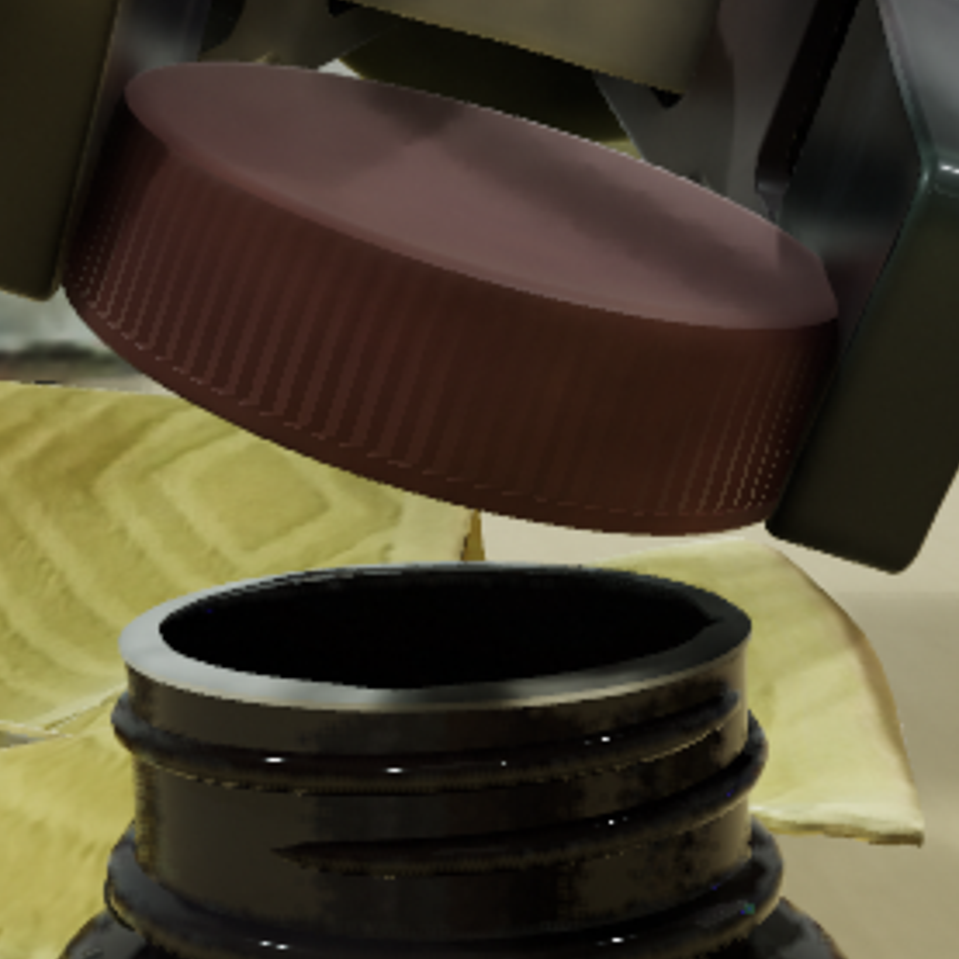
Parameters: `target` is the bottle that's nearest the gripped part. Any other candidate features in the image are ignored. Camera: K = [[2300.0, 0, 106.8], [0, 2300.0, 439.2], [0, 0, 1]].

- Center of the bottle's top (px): [429, 619]
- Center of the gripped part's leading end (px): [425, 362]
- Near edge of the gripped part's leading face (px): [401, 491]
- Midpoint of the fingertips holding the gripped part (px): [465, 257]
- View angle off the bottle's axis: 77.5°
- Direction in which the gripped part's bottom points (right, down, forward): [-0.24, 0.90, 0.36]
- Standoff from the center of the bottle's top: 14.5 mm
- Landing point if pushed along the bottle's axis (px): [435, 619]
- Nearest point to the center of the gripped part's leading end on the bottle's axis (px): [419, 363]
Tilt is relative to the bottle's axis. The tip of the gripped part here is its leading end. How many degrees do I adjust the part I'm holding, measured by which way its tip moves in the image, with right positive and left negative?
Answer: 18.9°
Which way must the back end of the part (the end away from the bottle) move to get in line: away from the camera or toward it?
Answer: Away from the camera
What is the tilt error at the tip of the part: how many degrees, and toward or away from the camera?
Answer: 11.9° away from the camera
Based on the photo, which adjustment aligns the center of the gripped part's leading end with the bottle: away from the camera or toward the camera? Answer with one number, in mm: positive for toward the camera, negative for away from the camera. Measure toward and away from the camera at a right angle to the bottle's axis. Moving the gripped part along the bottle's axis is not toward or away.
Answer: +0.1
